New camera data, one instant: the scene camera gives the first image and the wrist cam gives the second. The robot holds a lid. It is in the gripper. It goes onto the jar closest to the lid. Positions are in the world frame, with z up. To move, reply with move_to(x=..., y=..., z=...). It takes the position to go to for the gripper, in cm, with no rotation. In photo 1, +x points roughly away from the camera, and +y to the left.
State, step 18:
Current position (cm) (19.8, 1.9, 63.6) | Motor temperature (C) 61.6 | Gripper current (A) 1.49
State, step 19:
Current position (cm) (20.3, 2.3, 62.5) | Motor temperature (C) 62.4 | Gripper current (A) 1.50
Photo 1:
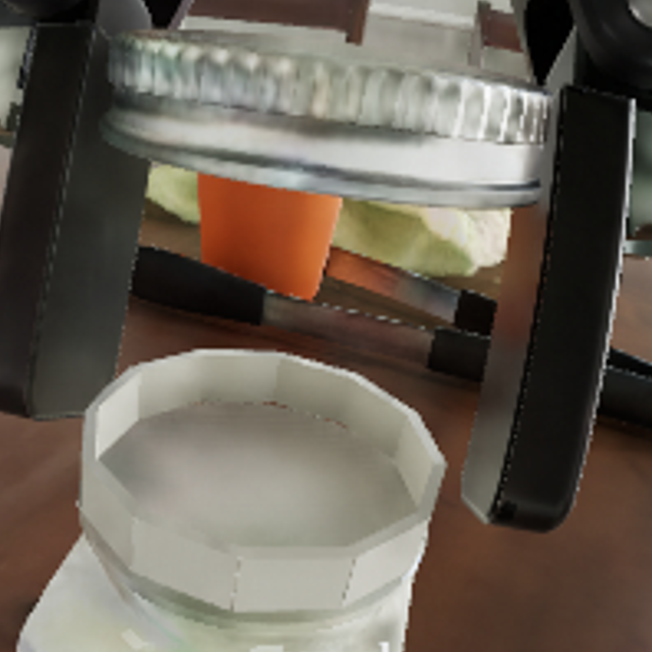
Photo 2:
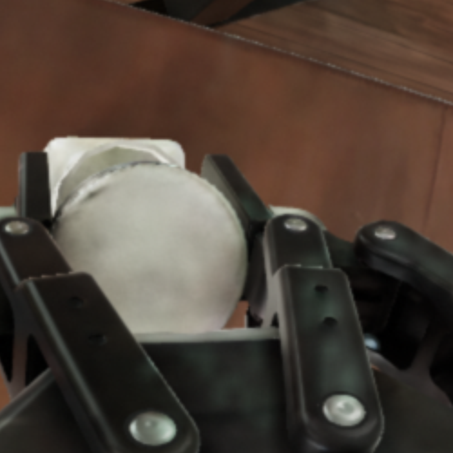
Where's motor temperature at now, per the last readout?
62.4 C
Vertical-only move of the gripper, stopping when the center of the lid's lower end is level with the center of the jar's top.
move_to(x=20.3, y=2.3, z=59.7)
